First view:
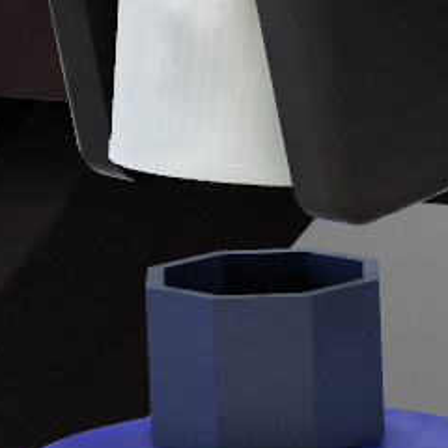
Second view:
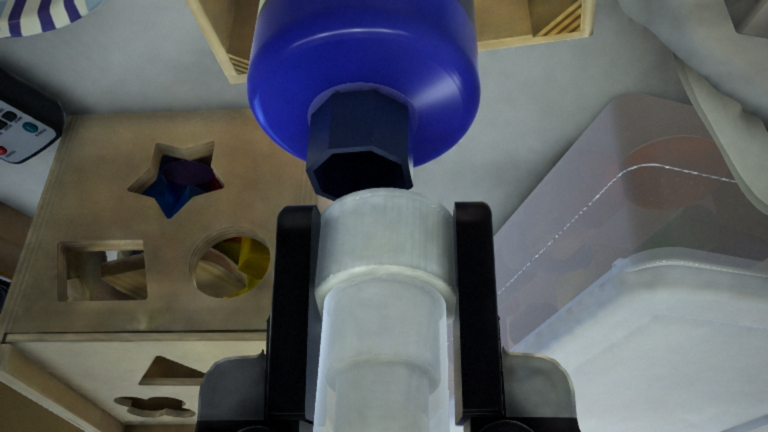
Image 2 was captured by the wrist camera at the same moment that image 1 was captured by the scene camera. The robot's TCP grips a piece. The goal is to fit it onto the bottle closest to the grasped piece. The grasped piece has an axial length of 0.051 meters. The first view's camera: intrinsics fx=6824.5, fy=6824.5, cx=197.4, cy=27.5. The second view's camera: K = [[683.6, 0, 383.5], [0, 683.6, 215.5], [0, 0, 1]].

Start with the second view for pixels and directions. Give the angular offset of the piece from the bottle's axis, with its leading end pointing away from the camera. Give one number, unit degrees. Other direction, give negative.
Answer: +6
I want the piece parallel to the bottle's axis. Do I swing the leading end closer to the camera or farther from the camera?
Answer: Closer
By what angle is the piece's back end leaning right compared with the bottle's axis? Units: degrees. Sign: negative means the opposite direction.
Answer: -1
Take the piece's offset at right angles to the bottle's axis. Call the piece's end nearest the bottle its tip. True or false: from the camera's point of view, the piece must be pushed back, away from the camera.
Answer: False
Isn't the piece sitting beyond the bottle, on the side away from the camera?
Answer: Yes
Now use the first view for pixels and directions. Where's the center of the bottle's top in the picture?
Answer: (263, 272)
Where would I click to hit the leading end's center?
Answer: (267, 166)
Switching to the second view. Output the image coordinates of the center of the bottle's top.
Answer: (360, 178)
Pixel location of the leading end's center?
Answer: (387, 232)
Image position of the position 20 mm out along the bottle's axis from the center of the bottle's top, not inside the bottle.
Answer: (356, 266)
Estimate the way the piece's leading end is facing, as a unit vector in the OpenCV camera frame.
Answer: [0.02, -0.78, 0.62]
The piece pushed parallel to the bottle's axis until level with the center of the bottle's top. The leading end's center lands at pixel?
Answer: (387, 187)
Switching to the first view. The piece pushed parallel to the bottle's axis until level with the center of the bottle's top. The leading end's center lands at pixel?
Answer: (271, 287)
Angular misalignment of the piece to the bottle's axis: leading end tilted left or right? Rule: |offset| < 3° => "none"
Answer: Left
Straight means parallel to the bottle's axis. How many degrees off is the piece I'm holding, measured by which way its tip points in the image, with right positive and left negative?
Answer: -5°
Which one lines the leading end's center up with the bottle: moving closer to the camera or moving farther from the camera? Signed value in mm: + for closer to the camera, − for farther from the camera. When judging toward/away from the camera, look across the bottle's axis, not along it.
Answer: -6
